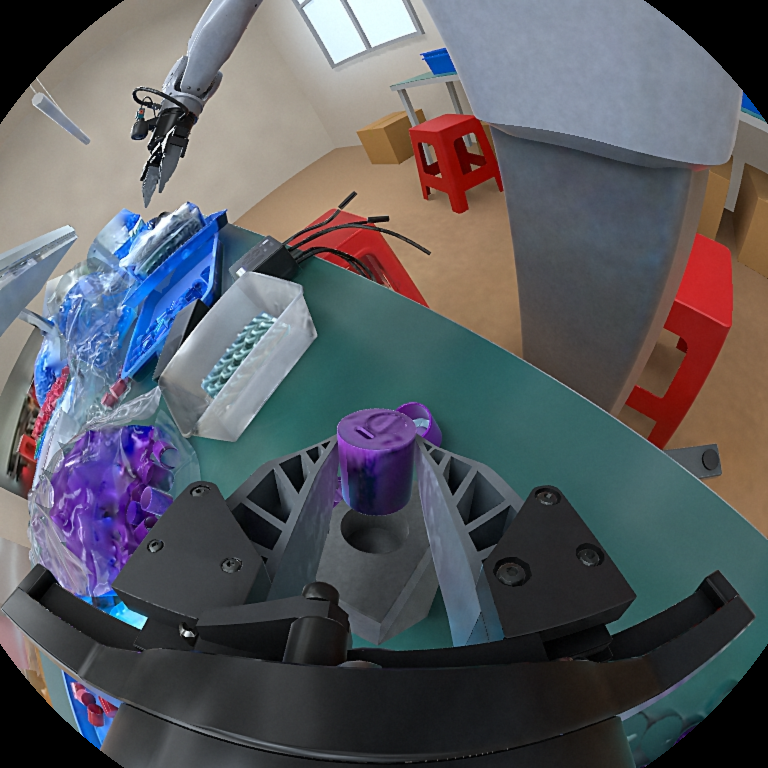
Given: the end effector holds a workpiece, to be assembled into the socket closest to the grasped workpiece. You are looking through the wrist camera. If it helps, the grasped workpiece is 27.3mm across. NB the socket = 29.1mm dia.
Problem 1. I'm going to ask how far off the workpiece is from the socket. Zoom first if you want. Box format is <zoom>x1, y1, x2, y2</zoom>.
<zoom>280, 380, 490, 590</zoom>
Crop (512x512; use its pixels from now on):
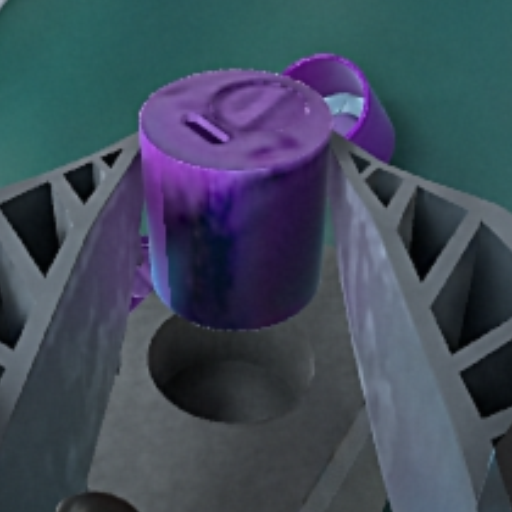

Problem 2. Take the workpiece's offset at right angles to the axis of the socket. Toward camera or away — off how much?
2.4 mm away from the camera.

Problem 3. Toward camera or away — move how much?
2.4 mm toward the camera.

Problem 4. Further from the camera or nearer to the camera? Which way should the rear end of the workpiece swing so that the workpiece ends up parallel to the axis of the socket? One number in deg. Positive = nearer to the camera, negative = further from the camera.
0

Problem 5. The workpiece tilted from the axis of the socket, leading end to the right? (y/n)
Yes

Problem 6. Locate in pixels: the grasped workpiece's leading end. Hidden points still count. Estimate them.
(236, 271)

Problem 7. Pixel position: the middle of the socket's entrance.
(231, 357)

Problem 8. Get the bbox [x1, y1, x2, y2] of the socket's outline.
[147, 299, 314, 423]

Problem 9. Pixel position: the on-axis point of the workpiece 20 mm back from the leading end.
(236, 172)

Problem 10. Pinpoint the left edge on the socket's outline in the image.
(147, 350)

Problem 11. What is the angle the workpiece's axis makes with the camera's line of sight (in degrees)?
47

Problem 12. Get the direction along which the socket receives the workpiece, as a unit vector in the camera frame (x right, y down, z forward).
[-0.06, 0.91, 0.40]

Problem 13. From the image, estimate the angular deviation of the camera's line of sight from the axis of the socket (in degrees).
41

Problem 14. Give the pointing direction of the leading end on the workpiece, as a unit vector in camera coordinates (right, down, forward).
[-0.01, 0.91, 0.40]

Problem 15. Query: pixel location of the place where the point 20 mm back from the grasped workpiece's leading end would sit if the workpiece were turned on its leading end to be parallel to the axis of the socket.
(243, 172)

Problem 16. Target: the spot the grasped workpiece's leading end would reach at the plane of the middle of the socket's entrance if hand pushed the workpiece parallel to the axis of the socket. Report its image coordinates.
(232, 347)
